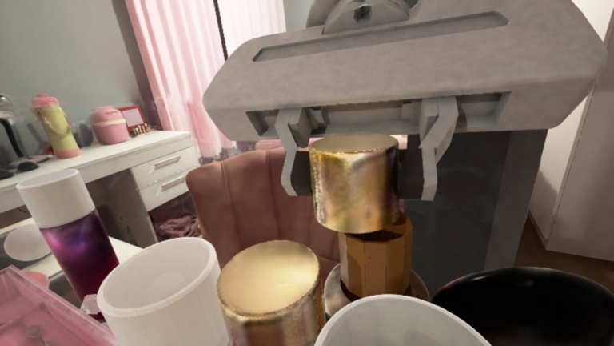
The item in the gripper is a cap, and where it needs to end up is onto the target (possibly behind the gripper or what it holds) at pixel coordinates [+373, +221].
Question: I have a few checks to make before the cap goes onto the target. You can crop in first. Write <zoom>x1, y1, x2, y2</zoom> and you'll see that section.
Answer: <zoom>210, 90, 420, 300</zoom>
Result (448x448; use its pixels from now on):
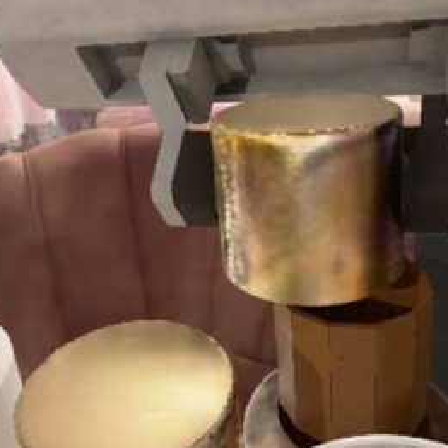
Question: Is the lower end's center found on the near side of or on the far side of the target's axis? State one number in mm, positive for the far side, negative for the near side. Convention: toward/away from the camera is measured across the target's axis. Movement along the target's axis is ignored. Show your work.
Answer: Lower end at (310, 258), target at (350, 280)
Gap along the axis ≈ 3.7 mm
Pushed straight on, it lands at (311, 272)
Its miss has a component of 6.8 px to the far side
Scale that way ≈ 2.39 px/mm
Offset = 6.8 / 2.39 = 2.8 mm
Answer: 2.8
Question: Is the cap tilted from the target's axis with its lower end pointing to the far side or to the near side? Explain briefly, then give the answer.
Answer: Lower end at (310, 258)
30 mm back along its center line: (305, 131)
If it were straight, that would be at (307, 133)
The difference has a component of 2.2 px to the far side
At about 1.46 px/mm, that's 2.2 / 1.46 = 1.5 mm
Its rear end leans asin(1.5 / 30) = 3° that way, so its lower end points to the near side
Answer: near side
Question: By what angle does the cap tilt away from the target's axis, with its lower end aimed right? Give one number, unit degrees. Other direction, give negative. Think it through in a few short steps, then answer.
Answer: Lower end at (310, 258)
30 mm back along its center line: (305, 131)
If it were straight, that would be at (307, 133)
The difference has a component of 2.8 px left
At about 4.87 px/mm, that's 2.8 / 4.87 = 0.6 mm
Its rear end leans asin(0.6 / 30) = 1° that way, so its lower end points right
Answer: 1
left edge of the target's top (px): (272, 278)
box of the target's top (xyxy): [273, 243, 433, 328]
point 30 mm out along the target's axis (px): (350, 153)
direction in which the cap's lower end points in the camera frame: [0.10, 0.94, 0.32]
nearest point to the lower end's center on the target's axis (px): (350, 266)
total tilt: 3°
